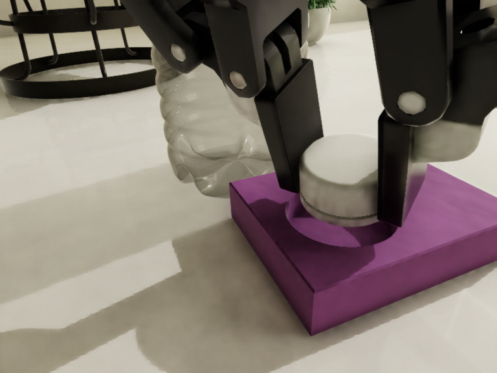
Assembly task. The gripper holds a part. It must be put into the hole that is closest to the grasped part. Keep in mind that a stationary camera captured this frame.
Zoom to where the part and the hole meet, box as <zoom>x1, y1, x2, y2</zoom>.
<zoom>210, 70, 460, 320</zoom>
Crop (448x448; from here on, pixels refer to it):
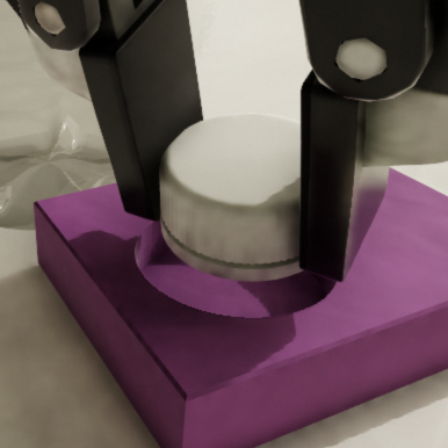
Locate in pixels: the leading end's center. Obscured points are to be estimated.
[244, 222]
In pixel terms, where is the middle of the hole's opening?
[233, 254]
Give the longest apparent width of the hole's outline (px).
205 px
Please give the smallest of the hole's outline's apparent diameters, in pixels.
109 px
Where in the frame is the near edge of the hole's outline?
[225, 315]
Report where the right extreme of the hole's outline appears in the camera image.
[338, 267]
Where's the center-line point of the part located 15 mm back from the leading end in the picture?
[248, 154]
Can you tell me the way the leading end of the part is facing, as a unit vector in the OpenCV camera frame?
[0.13, 0.77, 0.62]
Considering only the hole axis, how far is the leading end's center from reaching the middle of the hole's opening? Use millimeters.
5.7 mm
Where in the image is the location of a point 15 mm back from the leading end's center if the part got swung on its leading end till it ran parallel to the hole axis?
[253, 147]
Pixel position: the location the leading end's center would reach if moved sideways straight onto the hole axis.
[236, 228]
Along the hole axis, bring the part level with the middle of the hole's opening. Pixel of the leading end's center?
[241, 248]
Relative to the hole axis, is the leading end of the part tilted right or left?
right
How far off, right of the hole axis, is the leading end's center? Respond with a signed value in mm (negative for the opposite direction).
1.4
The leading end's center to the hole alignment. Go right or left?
left
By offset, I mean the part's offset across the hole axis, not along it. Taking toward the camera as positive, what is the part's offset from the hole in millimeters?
-2.4 mm
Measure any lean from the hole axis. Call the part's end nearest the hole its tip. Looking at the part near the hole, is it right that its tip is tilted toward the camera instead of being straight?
No
